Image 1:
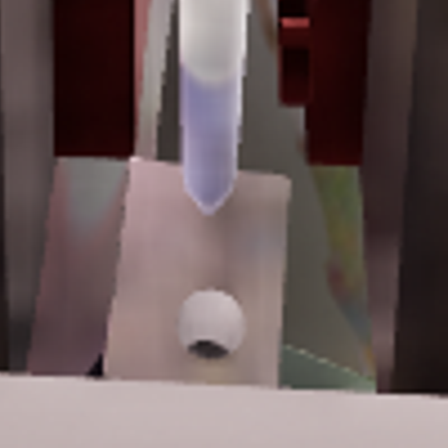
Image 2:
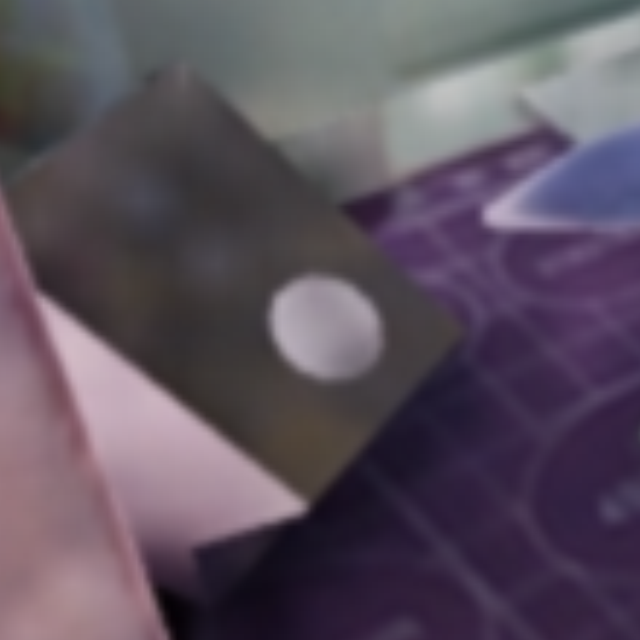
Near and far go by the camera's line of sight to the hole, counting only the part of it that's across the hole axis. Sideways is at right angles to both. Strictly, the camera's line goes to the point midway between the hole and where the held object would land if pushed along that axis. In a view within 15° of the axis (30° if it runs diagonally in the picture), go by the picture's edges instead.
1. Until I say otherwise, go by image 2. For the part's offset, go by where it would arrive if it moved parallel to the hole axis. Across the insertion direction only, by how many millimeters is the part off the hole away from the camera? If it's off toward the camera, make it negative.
-2.5 mm
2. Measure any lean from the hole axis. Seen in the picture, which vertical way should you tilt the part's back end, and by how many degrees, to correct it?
Up, 6°
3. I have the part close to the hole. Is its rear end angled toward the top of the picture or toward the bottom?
Bottom
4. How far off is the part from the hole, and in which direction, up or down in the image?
2.3 mm up
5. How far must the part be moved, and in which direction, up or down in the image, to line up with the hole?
2.3 mm down
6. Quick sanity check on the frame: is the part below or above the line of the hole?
Above
